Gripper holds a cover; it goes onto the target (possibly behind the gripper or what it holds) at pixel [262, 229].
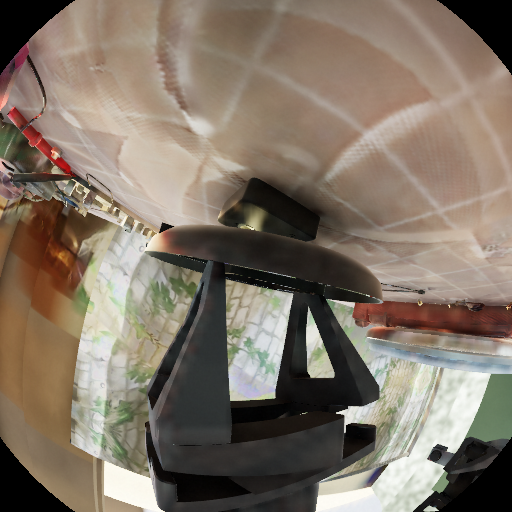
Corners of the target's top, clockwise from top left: x=214, y=221, x=243, y=197, x=319, y=240, x=273, y=249
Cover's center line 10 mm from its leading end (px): x=259, y=276
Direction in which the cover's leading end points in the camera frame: [0.21, -0.96, 0.17]
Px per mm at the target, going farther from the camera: 0.6
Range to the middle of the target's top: 12.4 cm
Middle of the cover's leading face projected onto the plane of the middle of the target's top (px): x=271, y=233
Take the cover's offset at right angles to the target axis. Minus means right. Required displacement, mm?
5.6 mm
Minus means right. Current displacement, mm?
-5.6 mm
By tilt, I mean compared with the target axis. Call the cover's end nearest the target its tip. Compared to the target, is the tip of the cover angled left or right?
Left.
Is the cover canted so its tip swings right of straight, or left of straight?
Left
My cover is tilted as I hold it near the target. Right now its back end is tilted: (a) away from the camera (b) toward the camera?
a
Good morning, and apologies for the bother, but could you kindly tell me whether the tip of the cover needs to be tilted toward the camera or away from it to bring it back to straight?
Away
